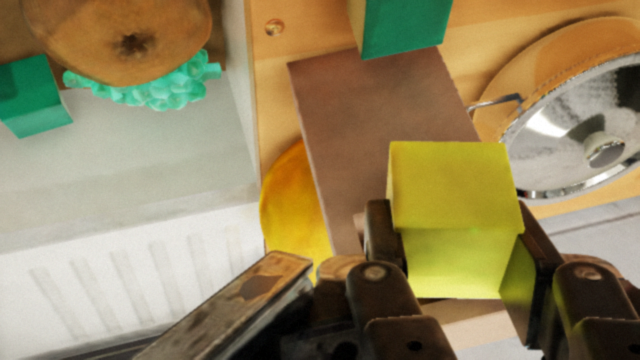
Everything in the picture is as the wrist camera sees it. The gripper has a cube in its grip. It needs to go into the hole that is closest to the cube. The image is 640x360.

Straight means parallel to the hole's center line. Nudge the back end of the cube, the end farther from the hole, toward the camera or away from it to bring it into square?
Toward the camera
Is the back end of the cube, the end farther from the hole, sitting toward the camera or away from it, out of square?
Away from it
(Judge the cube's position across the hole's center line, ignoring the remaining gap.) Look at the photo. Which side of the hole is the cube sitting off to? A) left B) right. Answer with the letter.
B
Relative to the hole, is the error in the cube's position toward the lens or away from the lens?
Toward the lens
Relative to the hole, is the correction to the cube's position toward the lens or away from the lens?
Away from the lens
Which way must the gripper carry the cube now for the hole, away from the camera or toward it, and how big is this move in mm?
Away from the camera, 5.2 mm.
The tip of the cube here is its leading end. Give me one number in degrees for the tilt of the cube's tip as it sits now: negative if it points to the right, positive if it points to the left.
+2°
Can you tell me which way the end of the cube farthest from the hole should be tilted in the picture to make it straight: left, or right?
Left
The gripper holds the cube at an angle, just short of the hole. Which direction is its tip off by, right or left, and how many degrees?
Left, 2 degrees
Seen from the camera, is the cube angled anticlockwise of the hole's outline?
No
